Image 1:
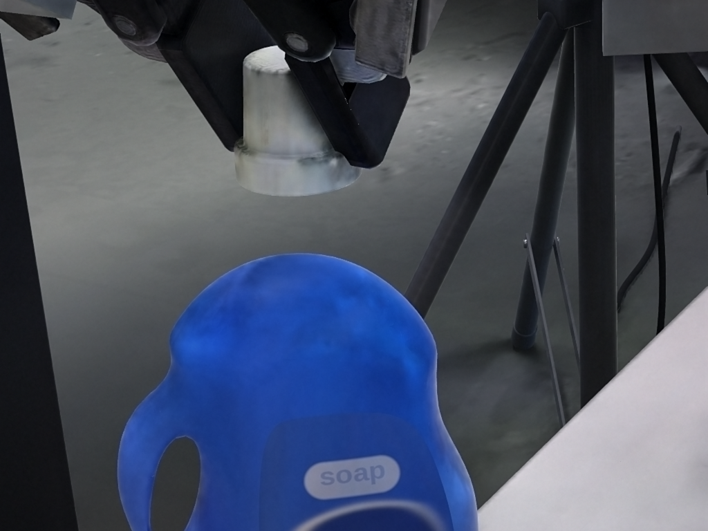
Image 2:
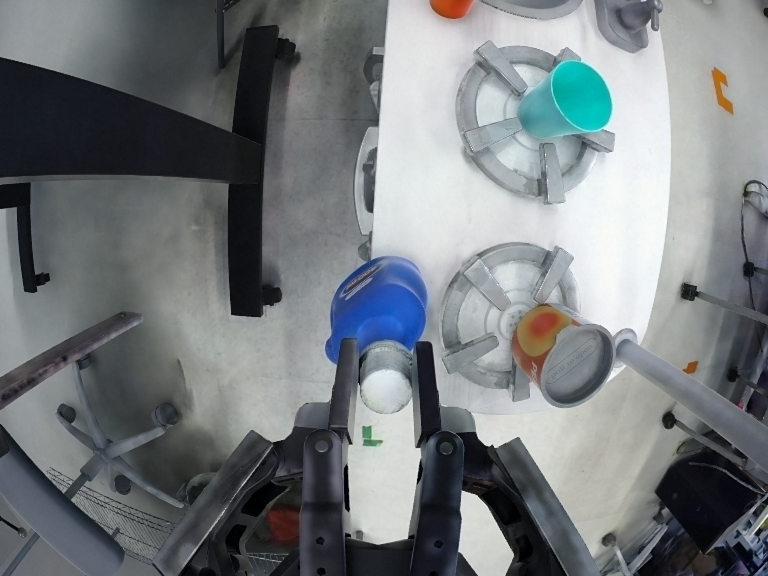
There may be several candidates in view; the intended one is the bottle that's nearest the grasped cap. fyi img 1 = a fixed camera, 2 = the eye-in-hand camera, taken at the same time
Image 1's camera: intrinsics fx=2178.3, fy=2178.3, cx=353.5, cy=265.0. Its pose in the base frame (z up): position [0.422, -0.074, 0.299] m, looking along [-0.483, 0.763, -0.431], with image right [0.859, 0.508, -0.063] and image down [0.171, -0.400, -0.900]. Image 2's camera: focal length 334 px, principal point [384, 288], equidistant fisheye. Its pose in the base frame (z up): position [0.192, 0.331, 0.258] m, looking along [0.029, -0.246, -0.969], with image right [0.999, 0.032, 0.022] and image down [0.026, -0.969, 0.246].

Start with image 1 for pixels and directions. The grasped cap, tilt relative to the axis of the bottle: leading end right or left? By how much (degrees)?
Left, 1 degree

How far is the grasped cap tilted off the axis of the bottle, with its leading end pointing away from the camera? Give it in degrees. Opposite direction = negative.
-4

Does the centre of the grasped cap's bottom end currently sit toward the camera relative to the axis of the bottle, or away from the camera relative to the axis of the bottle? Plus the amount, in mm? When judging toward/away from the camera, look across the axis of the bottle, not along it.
Toward, 2 mm

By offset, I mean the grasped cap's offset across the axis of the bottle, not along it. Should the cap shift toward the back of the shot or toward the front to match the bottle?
Toward the back
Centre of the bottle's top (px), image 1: [284, 264]
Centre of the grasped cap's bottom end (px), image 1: [299, 175]
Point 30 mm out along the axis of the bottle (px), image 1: [272, 129]
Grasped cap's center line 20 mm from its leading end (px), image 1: [293, 80]
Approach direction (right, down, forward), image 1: [0.06, 0.90, 0.43]
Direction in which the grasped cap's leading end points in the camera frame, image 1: [0.05, 0.93, 0.37]
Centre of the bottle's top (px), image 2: [374, 348]
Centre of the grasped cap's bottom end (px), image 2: [385, 366]
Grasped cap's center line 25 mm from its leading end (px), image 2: [386, 393]
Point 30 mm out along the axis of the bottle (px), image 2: [374, 378]
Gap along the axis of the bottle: 20 mm
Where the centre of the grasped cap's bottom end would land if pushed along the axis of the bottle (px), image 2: [384, 347]
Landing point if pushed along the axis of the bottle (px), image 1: [306, 266]

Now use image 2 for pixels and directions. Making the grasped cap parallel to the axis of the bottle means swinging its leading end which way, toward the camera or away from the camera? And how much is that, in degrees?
Toward, 4 degrees
